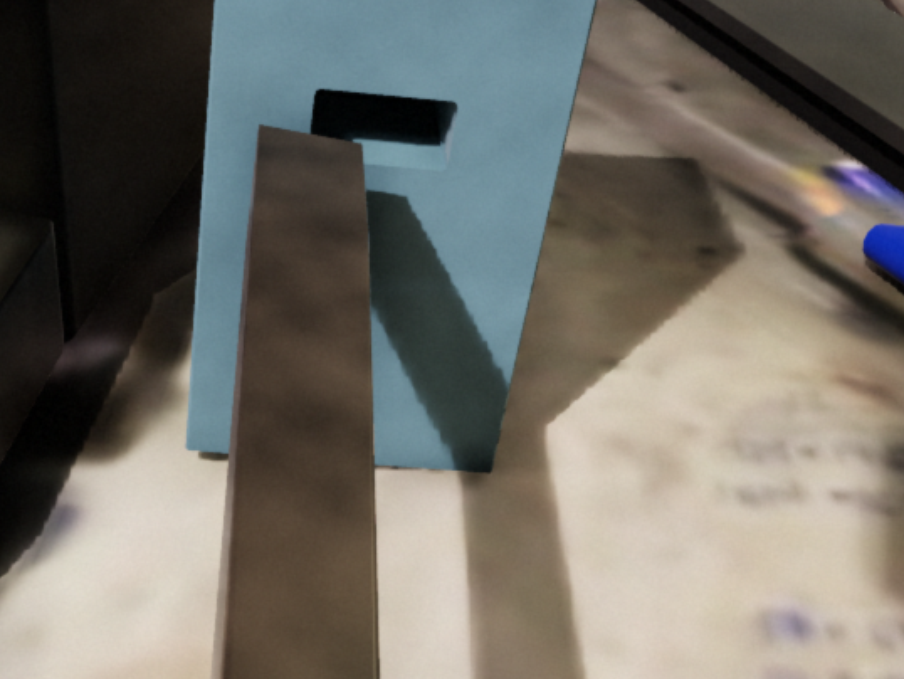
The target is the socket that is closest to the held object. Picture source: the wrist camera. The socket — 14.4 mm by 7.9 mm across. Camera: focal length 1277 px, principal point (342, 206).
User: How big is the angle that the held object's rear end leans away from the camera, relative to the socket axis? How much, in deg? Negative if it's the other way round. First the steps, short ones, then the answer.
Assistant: If it were straight, the held object would be seen about 27° from end-on
It's seen about 32° from end-on
Its rear end leans 32 - 27 = 5° further from the camera, so its leading end points nearer to the camera
Answer: 5
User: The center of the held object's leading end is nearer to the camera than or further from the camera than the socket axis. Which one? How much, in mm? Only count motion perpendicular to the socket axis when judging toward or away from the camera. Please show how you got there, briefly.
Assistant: Leading end at (310, 136), socket at (382, 130)
Gap along the axis ≈ 6.9 mm
Pushed straight in, it lands at (310, 105)
Its miss has a component of 28.4 px nearer to the camera
Scale that way ≈ 8.97 px/mm
Offset = 28.4 / 8.97 = 3.2 mm
Answer: 3.2 mm nearer
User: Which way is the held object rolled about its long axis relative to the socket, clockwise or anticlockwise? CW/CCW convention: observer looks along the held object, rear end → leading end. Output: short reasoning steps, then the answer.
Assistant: Across its leading end, its midline runs from (258, 127) to (361, 146)
Matched to the socket, that would run from (258, 131) to (362, 141)
So it's rolled about 6° clockwise
Answer: Clockwise
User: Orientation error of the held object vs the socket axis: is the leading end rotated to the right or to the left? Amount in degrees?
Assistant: 1° right
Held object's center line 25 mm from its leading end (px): (305, 302)
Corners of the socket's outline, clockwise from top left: (315, 88), (458, 102), (446, 171), (307, 158)
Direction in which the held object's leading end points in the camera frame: [0.00, -0.57, 0.82]
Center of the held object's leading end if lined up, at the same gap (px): (385, 163)
